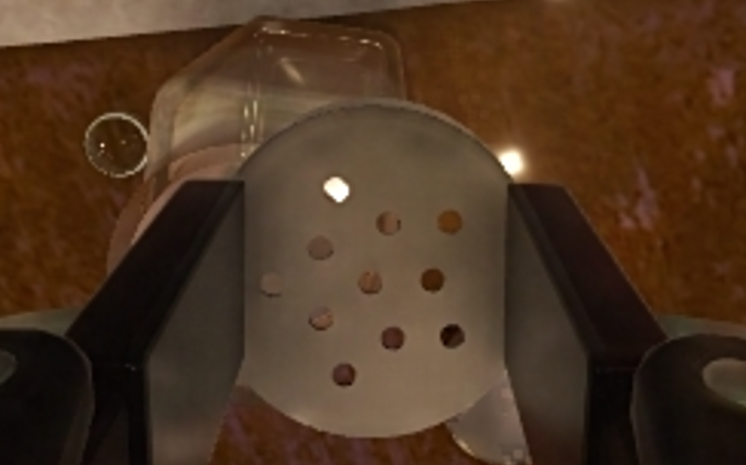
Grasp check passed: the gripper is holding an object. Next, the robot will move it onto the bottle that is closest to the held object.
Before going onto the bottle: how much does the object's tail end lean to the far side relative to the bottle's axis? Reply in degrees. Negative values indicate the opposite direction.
-7
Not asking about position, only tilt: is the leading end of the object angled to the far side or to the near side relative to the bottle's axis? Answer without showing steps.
far side
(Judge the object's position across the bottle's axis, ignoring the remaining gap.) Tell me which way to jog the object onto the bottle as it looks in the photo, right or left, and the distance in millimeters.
Left, 15 millimeters
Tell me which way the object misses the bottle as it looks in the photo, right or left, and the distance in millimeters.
Right, 15 millimeters
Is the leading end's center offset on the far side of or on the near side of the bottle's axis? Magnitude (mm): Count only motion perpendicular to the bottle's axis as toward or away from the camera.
8 mm to the near side
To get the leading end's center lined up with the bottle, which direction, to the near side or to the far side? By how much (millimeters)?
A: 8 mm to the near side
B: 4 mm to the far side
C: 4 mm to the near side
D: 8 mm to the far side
D
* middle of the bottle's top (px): (247, 278)
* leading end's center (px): (373, 252)
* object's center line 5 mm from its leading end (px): (372, 265)
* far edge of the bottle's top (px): (222, 403)
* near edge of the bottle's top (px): (274, 145)
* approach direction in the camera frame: [-0.02, -0.17, 0.99]
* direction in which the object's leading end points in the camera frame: [-0.02, -0.05, 1.00]
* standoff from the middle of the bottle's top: 3 mm
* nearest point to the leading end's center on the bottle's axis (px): (243, 288)
